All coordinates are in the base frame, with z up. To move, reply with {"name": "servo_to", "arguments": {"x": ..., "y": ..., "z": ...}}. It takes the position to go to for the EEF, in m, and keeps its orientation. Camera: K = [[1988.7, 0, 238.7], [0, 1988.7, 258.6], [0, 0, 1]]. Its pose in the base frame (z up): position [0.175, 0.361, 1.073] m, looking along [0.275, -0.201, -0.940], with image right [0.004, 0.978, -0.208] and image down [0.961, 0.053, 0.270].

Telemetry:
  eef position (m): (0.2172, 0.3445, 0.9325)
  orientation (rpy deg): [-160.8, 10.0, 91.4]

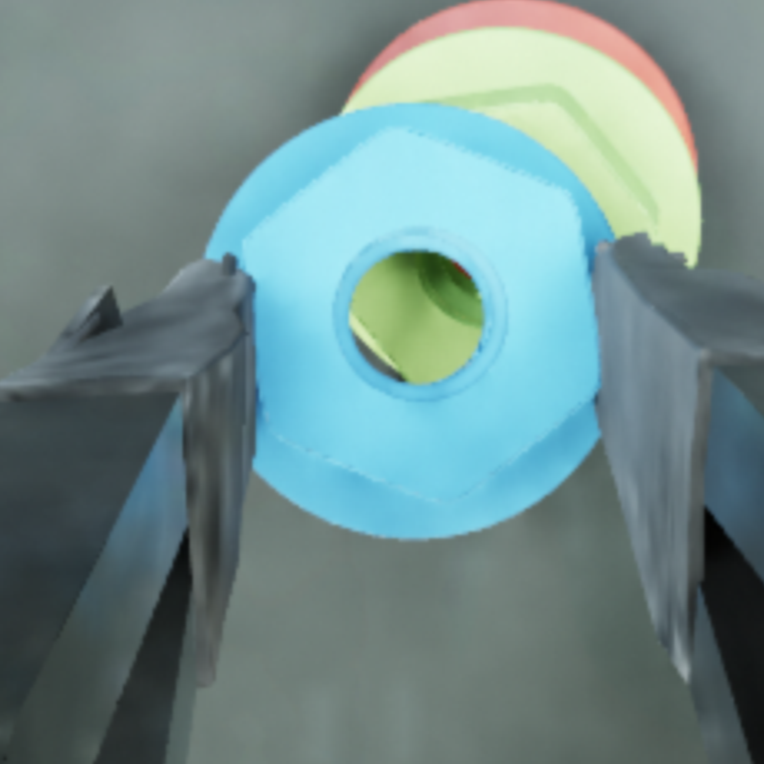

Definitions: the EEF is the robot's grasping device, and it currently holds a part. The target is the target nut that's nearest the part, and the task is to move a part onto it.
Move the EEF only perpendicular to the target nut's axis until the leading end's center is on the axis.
{"name": "servo_to", "arguments": {"x": 0.2145, "y": 0.3498, "z": 0.9325}}
